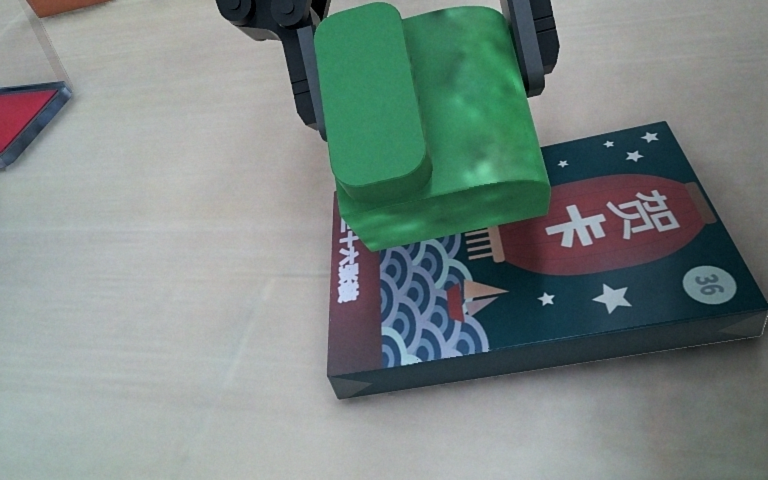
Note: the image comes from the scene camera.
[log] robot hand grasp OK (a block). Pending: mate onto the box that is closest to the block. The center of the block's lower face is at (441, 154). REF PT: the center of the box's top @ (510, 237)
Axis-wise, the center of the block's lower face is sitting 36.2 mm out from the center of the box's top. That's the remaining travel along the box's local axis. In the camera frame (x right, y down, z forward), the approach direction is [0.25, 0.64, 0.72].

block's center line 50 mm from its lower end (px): (419, 79)
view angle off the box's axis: 41°
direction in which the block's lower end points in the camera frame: [0.21, 0.29, 0.93]
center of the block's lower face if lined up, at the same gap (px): (499, 168)
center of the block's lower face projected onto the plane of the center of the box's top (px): (457, 220)
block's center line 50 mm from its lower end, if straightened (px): (410, 30)

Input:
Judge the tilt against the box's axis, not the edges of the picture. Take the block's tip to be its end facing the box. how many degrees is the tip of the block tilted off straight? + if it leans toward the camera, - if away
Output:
-24°

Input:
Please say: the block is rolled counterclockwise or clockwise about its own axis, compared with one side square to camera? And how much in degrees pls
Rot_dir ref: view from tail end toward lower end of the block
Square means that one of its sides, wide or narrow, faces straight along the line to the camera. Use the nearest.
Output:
clockwise, 4°

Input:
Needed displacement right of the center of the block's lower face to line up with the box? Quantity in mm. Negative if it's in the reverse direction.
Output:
18.9

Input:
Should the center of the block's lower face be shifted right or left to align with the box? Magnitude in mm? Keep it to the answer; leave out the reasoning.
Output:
right, 18.9 mm

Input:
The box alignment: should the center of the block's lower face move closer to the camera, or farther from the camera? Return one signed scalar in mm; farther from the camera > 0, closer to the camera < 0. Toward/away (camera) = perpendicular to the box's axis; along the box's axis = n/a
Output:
-14.2

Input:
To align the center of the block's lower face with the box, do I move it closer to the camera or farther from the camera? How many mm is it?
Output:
closer, 14.2 mm
